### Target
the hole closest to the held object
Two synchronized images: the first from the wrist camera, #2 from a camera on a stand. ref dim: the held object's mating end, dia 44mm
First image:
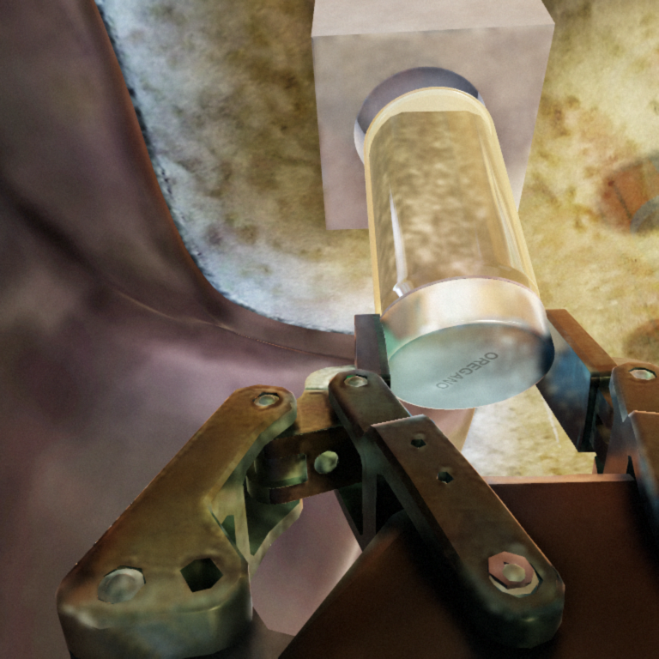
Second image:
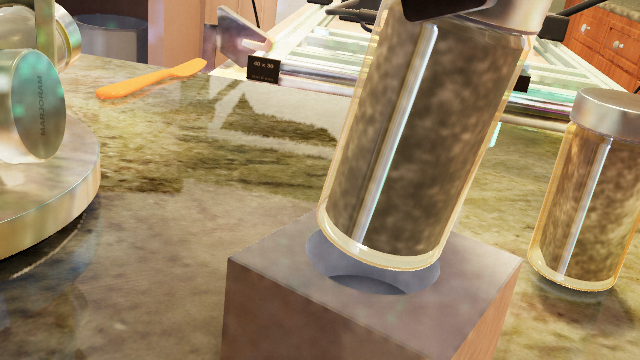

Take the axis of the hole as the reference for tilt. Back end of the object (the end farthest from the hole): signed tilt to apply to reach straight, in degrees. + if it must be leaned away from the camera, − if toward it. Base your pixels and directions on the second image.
2°
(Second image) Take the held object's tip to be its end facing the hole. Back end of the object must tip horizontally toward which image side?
Left
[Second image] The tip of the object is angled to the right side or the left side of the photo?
It is angled to the left side.
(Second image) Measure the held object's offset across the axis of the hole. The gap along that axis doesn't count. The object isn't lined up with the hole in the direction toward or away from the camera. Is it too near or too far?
Too far
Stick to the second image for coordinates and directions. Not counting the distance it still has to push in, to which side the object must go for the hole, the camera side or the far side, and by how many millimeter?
To the camera side, 2.1 mm.
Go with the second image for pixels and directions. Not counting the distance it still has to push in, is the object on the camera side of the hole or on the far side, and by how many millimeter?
On the far side, 2.1 mm.
